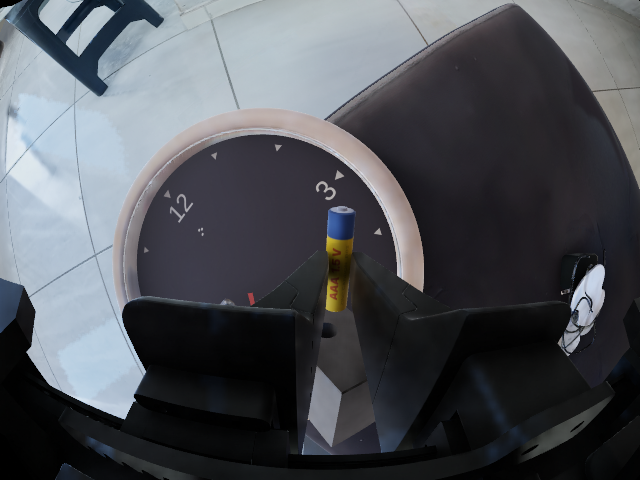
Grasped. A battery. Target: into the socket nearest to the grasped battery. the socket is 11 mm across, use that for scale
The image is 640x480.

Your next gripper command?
Shift the battery 2.9 mm to the left and 3.4 mm nearer to the camera. Then push it straight in.

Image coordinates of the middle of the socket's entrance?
(325, 330)

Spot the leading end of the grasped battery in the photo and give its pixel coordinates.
(334, 306)

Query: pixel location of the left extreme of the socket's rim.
(313, 328)

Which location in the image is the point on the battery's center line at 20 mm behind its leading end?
(338, 265)

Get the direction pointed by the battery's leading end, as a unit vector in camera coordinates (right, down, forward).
[-0.04, 0.93, 0.37]

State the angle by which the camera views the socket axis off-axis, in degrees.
50

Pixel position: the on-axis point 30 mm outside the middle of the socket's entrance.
(330, 271)

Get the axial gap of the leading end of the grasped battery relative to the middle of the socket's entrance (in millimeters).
11.3

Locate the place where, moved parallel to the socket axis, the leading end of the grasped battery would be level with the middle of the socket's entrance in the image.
(332, 326)

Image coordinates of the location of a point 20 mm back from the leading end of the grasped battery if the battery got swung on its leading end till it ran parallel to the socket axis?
(338, 265)
